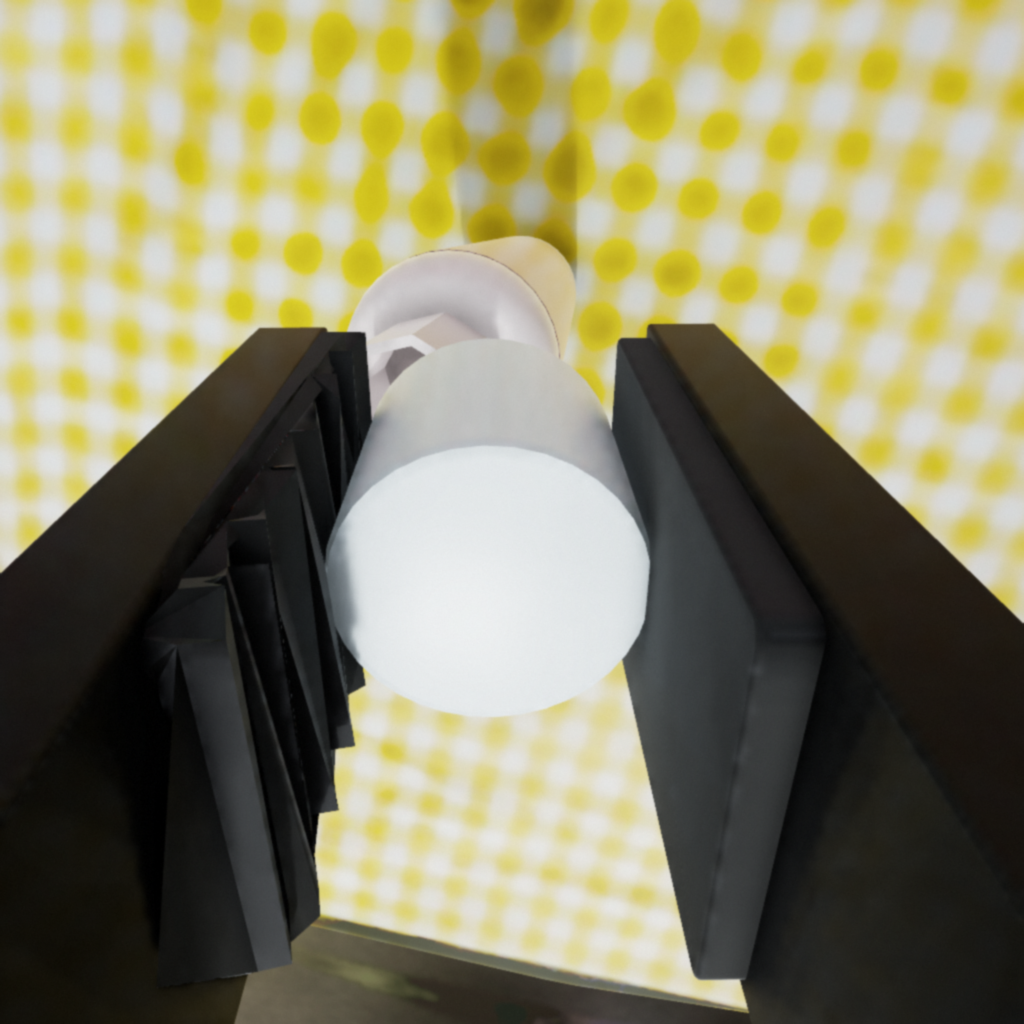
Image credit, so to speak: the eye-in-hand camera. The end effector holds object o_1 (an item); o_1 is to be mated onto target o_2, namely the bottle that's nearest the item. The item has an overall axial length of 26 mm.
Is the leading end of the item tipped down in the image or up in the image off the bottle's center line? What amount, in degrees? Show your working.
Leading end at (490, 457)
20 mm back along its center line: (489, 556)
If it were straight, that would be at (456, 530)
The difference has a component of 26.3 px down in the image
At about 11.02 px/mm, that's 26.3 / 11.02 = 2.4 mm
Its rear end leans asin(2.4 / 20) = 7° that way, so its leading end points up in the image
=> up, 7°

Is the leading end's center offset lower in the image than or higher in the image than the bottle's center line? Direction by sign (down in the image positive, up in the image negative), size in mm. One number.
-1.3

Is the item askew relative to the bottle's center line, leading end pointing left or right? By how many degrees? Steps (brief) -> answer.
Leading end at (490, 457)
20 mm back along its center line: (489, 556)
If it were straight, that would be at (456, 530)
The difference has a component of 32.0 px right
At about 11.91 px/mm, that's 32.0 / 11.91 = 2.7 mm
Its rear end leans asin(2.7 / 20) = 8° that way, so its leading end points left
=> left, 8°

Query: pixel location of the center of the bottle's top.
(403, 412)

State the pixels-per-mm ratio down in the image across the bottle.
7.3

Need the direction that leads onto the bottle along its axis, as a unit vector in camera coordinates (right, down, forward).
[0.11, -0.37, 0.92]

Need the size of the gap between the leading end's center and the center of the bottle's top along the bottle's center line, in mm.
22.2 mm

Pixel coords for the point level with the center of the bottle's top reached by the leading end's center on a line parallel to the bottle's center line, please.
(514, 406)

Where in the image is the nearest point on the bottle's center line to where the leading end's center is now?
(354, 463)
